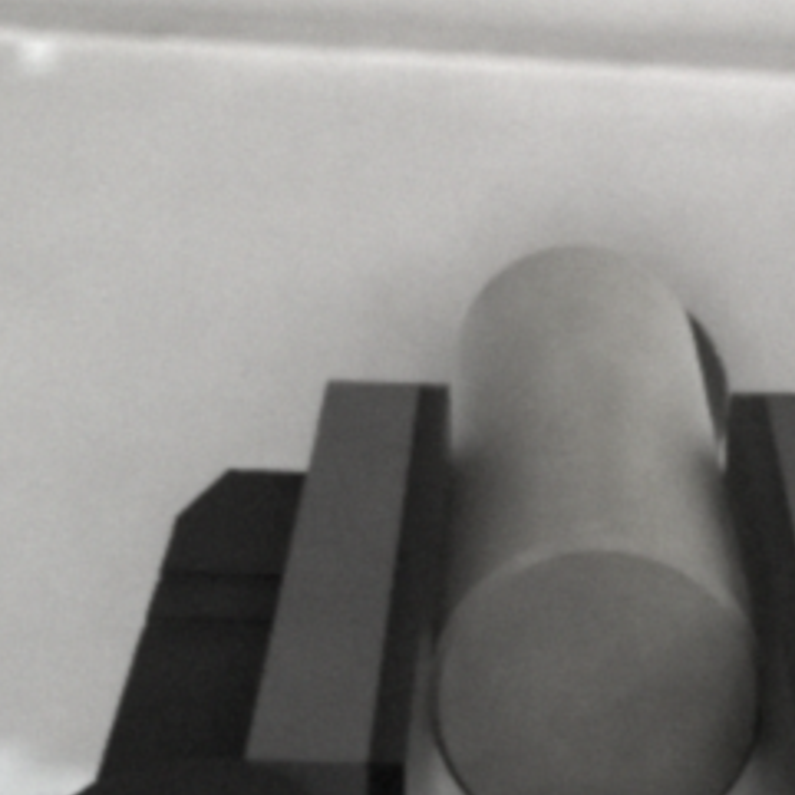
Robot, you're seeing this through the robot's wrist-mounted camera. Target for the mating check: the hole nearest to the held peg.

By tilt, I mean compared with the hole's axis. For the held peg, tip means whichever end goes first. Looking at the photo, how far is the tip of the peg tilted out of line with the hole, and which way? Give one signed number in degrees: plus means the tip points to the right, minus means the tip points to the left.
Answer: -12°
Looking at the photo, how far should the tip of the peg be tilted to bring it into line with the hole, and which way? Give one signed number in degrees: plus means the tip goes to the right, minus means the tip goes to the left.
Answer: 12°
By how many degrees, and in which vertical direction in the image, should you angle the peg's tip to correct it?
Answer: 8° down
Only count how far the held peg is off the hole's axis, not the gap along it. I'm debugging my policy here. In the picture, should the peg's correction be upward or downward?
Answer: Downward
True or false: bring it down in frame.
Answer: True
